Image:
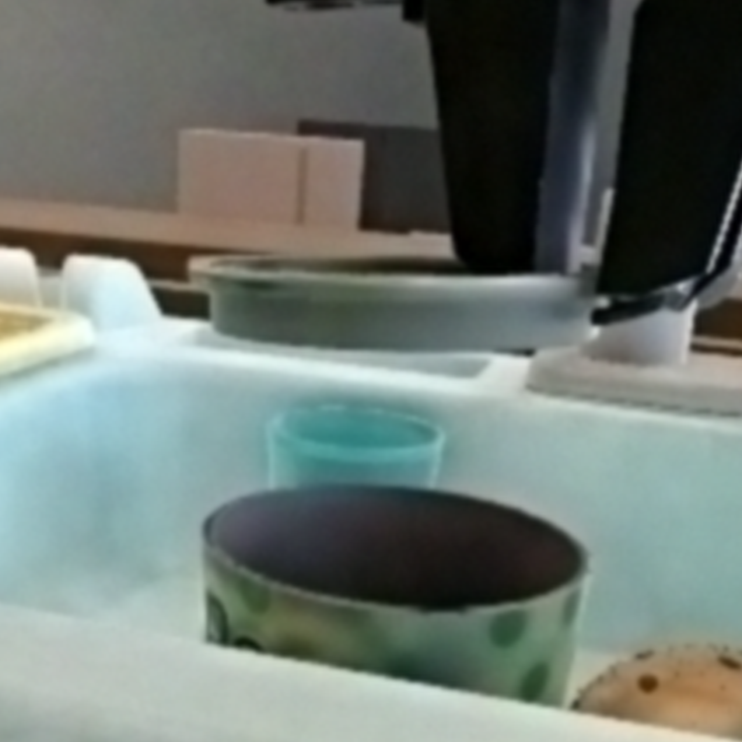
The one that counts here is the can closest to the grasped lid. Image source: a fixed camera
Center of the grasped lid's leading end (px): (402, 329)
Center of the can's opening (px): (395, 537)
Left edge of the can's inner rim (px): (214, 521)
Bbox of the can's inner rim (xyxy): [213, 484, 581, 608]
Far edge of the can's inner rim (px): (399, 486)
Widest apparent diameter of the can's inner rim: 370 px
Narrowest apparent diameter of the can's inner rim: 120 px
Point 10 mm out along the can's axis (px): (401, 477)
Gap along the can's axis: 31.4 mm
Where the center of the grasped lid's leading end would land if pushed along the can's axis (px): (382, 527)
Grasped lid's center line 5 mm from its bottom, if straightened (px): (405, 295)
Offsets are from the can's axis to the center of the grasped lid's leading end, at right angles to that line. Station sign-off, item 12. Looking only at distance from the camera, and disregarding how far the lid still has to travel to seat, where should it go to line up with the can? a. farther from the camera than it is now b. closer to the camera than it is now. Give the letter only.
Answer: b
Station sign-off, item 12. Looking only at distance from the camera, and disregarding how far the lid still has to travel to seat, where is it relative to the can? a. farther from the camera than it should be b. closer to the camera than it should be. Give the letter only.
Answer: a
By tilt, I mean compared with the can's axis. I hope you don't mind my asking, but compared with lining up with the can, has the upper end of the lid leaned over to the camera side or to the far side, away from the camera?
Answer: Far side
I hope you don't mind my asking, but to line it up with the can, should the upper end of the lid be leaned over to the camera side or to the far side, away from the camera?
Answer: Camera side
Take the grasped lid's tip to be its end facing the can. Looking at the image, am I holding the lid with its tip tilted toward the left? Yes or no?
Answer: No
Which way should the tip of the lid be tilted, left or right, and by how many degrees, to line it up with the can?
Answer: Left, 3 degrees
